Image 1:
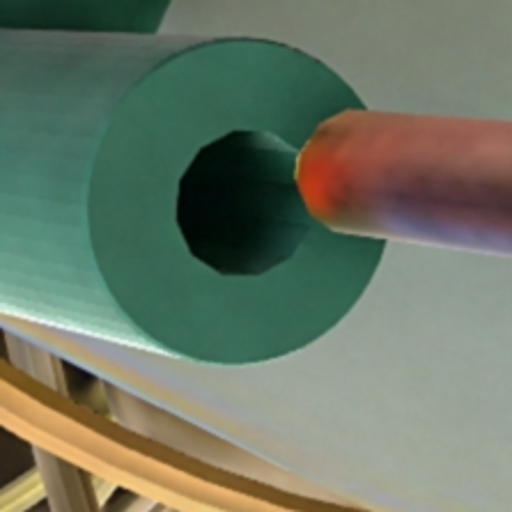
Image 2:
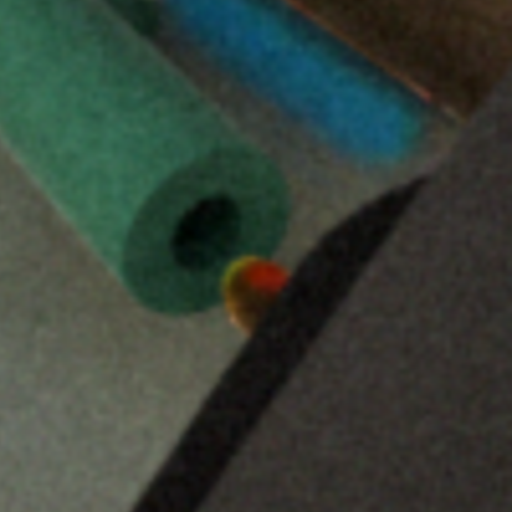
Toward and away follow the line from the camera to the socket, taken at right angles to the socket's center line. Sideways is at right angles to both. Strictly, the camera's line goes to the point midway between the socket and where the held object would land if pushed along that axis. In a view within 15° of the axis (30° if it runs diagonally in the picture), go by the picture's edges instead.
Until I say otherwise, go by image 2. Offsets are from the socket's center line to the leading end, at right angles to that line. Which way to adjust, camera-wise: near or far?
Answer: Near.
